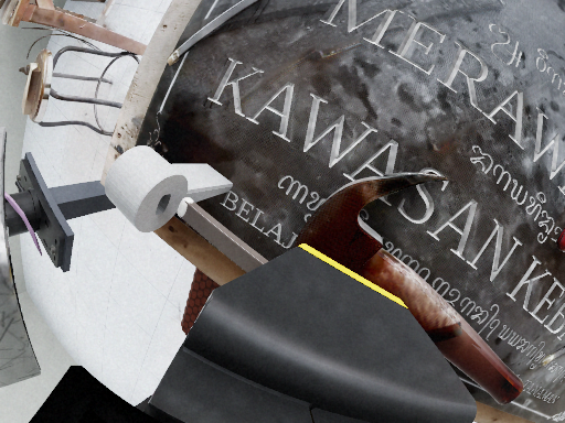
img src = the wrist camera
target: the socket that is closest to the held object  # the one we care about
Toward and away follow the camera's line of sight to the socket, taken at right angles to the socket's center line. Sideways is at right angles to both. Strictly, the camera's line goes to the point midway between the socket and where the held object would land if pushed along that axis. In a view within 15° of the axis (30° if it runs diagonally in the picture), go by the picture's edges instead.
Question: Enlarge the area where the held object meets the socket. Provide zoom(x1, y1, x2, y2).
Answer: zoom(130, 130, 260, 260)
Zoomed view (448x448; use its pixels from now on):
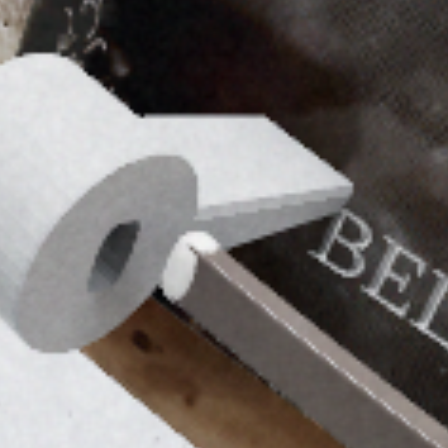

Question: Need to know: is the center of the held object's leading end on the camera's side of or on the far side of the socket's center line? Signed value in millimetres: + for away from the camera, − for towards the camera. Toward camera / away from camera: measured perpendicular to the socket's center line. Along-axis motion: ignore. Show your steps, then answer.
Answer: Leading end at x=177, y=258, socket at x=112, y=257
Gap along the axis ≈ 8.5 mm
Pushed straight in, it lands at x=133, y=219
Its miss has a component of 9.4 px towards the camera
Scale that way ≈ 3.73 px/mm
Offset = 9.4 / 3.73 = 2.5 mm
So: -2.5

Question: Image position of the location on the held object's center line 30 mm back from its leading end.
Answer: x=358, y=408
